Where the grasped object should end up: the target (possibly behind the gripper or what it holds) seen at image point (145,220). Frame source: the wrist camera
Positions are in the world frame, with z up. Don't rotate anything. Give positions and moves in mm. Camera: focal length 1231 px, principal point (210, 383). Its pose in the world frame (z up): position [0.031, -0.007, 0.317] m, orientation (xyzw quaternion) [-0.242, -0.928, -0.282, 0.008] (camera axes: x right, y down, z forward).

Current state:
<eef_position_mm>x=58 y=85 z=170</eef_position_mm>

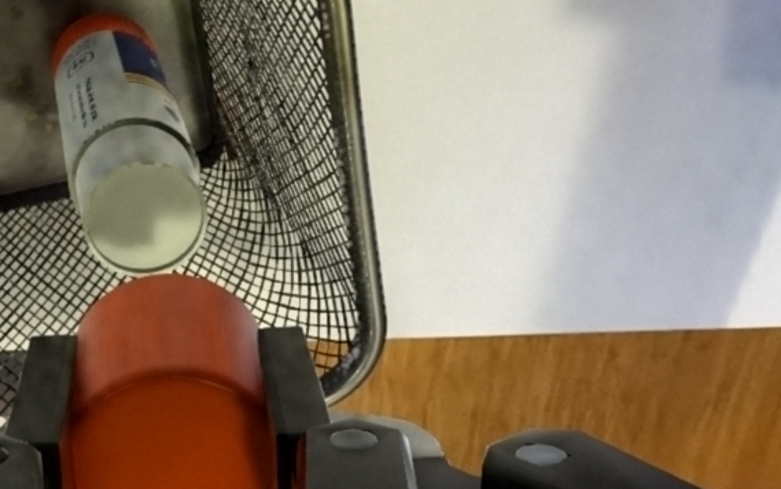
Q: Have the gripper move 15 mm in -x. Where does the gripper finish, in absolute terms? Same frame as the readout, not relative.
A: x=43 y=85 z=170
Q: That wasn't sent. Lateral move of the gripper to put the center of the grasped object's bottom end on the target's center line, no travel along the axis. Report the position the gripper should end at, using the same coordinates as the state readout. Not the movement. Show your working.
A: Now at x=58 y=85 z=170
Move by x=0 y=8 z=0
x: 58 + 0 = 58
y: 85 + 8 = 93
z: 170 + 0 = 170
=> x=58 y=93 z=170
